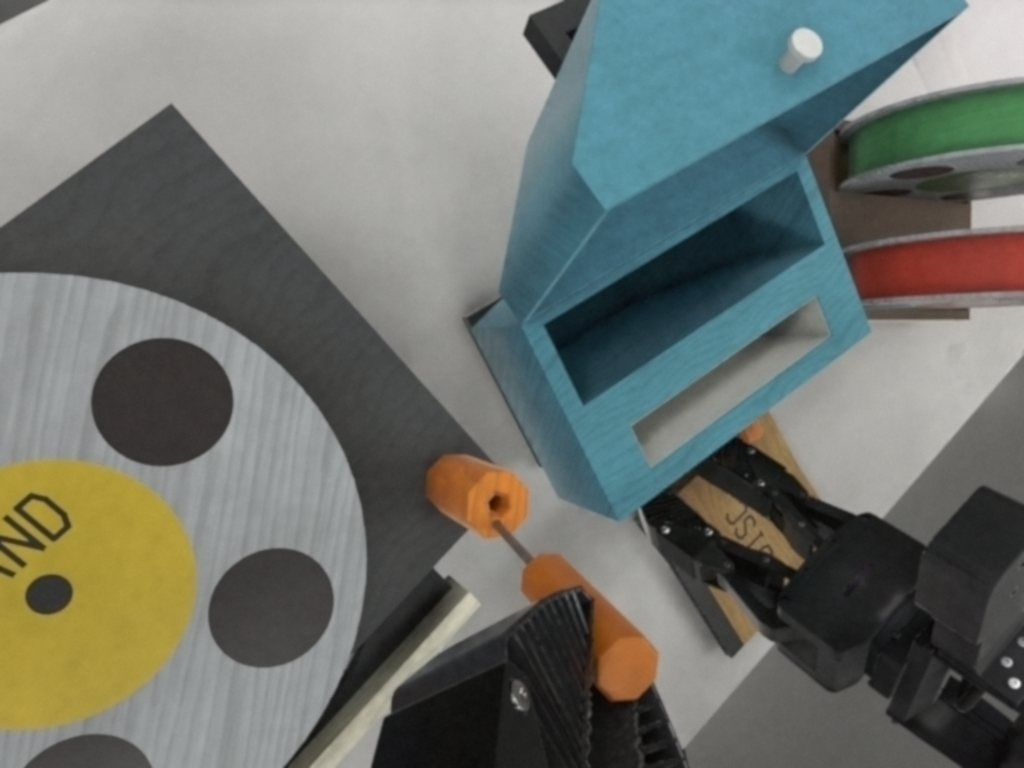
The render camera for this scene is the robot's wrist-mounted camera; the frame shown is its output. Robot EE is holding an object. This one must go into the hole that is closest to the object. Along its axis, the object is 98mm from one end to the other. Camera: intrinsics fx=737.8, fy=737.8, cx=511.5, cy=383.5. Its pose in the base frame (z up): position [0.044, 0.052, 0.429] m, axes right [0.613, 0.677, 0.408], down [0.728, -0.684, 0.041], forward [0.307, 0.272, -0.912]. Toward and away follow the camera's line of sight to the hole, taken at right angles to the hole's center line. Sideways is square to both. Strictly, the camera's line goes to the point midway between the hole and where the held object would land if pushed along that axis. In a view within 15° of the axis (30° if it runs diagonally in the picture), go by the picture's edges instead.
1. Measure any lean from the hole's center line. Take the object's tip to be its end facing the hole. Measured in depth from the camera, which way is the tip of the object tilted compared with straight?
Away from the camera

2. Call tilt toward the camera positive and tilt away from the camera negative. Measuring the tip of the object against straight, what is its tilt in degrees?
-3°

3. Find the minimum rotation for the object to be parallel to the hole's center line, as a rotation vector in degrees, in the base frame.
[-8, 1, 0]

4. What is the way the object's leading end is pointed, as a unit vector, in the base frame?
[0.02, 0.14, -0.99]

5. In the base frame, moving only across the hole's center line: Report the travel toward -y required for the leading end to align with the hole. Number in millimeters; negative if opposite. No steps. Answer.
-5.0

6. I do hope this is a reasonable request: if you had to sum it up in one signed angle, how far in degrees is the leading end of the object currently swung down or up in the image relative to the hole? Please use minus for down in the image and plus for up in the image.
+7°

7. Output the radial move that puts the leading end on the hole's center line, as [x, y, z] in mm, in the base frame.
[-3.1, 5.0, 0.0]
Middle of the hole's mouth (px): (498, 504)
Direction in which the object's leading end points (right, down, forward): [-0.30, -0.13, 0.95]
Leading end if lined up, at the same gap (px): (500, 505)
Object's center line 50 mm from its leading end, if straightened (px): (568, 563)
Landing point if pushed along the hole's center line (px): (494, 522)
